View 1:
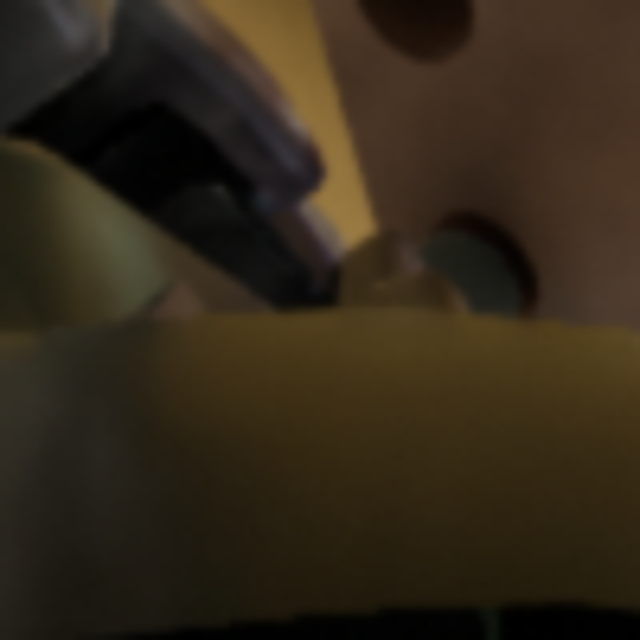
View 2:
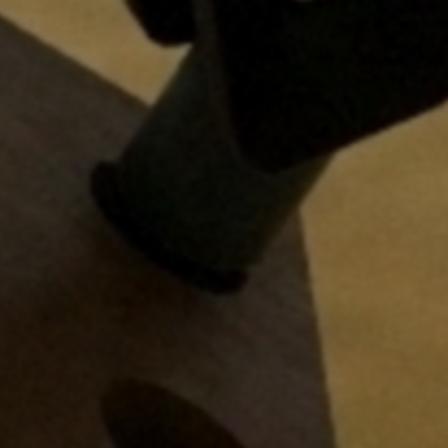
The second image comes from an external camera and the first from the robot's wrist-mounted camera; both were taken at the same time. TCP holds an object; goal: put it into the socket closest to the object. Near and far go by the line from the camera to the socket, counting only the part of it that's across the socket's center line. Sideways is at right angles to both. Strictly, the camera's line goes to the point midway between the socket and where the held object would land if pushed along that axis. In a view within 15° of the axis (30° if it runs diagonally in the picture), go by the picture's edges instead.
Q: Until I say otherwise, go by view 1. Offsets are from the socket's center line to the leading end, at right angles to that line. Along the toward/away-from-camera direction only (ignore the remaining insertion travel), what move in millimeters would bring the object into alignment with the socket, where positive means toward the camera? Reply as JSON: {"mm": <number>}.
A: {"mm": 2}
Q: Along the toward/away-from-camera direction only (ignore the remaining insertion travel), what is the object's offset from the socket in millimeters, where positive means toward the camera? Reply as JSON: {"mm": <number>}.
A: {"mm": -2}
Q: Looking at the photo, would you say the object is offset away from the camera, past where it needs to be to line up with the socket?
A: Yes
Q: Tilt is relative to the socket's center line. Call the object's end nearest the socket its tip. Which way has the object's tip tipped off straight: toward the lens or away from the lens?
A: Away from the lens, by 5°.
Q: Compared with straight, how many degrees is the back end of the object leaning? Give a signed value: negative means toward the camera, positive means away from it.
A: -5°
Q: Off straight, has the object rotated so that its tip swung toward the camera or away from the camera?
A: Away from the camera
